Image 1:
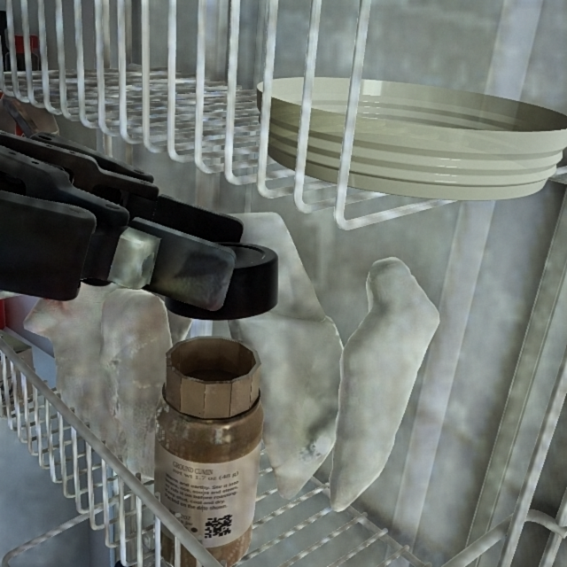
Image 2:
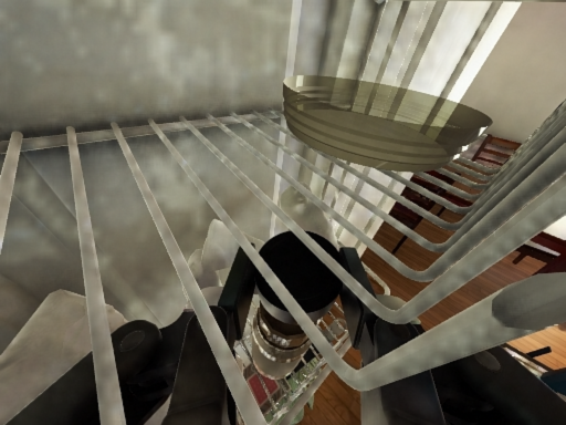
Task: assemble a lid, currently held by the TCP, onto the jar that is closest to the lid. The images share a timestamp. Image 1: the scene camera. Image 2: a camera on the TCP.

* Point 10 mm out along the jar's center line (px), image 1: (214, 336)
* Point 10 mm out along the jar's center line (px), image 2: (291, 297)
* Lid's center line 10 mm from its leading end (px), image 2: (297, 272)
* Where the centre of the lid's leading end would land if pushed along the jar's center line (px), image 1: (217, 359)
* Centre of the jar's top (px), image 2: (289, 305)
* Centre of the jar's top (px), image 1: (213, 357)
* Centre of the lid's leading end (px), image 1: (221, 300)
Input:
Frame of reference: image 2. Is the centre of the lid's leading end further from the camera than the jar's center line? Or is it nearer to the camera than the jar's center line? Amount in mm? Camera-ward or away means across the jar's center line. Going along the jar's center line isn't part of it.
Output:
2.0 mm further
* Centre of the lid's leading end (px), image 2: (297, 281)
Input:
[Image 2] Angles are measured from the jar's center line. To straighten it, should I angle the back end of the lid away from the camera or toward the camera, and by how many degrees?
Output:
Away from the camera, 7 degrees
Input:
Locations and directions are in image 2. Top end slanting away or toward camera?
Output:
toward
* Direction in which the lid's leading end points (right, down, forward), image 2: [0.02, 0.69, 0.72]
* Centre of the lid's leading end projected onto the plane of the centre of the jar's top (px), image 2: (291, 302)
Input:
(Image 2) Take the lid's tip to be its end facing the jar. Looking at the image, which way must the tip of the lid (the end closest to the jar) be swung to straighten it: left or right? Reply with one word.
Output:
left
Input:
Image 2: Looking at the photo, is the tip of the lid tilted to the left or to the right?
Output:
To the right.
